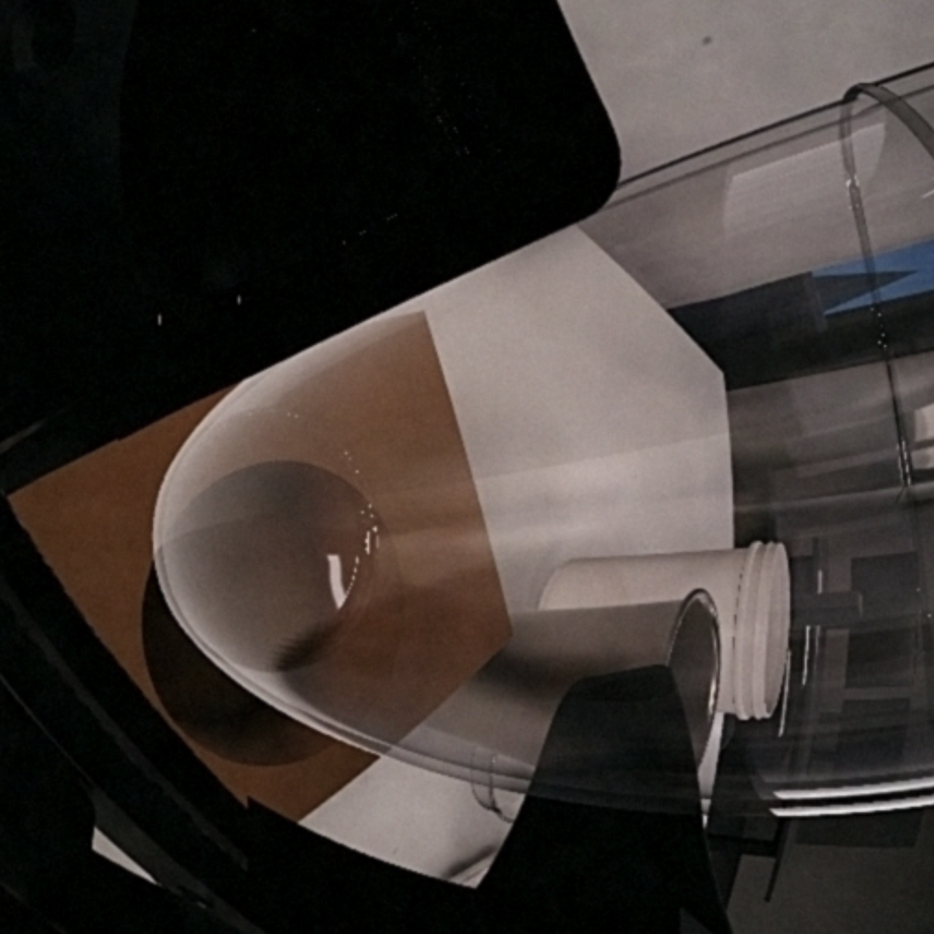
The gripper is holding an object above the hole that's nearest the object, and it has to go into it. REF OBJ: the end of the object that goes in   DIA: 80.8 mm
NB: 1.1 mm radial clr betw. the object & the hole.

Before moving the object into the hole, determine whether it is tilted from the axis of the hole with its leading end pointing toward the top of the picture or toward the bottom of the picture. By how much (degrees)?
Down, 4°
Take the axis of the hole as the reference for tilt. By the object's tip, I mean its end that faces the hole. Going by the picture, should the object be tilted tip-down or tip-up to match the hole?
tip-up
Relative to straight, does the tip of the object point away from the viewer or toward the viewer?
toward
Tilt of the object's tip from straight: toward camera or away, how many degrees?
Toward, 2°
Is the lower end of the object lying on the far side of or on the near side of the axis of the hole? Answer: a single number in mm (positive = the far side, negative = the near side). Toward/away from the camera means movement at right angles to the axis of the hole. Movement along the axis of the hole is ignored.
-13.2
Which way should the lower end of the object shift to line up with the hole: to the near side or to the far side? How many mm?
Far side, 13.2 mm
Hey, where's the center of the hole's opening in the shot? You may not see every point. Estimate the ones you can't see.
x=292, y=617
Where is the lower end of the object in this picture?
x=272, y=540
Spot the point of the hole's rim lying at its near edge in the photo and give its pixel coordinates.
x=143, y=598
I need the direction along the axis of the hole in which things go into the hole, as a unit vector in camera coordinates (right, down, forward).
[-0.64, 0.15, 0.75]
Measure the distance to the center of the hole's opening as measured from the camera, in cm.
15.7 cm
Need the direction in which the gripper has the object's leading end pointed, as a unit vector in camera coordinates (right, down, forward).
[-0.67, 0.21, 0.71]
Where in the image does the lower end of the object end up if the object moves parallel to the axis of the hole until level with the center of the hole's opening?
x=260, y=539
